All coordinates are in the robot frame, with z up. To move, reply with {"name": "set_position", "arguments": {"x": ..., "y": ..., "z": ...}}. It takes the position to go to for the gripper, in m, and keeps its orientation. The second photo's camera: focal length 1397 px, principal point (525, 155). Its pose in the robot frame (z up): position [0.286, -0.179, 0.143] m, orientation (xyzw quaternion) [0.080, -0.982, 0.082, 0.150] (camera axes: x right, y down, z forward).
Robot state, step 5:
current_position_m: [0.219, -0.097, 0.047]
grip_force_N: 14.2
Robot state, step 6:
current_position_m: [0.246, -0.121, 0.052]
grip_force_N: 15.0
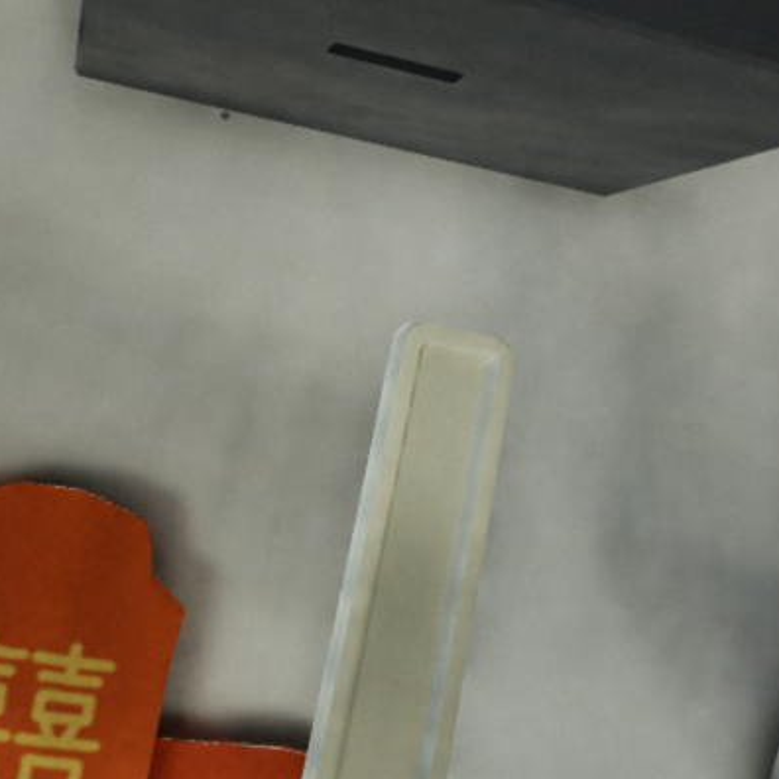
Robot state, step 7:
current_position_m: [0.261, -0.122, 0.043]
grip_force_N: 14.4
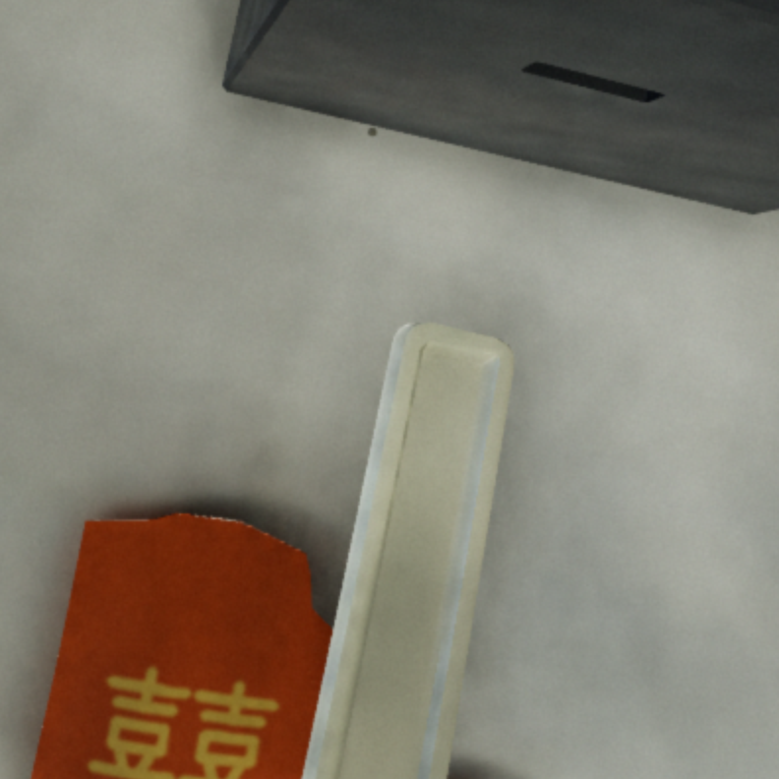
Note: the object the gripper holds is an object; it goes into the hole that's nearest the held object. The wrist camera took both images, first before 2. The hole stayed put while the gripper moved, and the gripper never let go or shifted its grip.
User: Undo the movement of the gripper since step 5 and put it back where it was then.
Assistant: {"name": "set_position", "arguments": {"x": 0.219, "y": -0.097, "z": 0.047}}
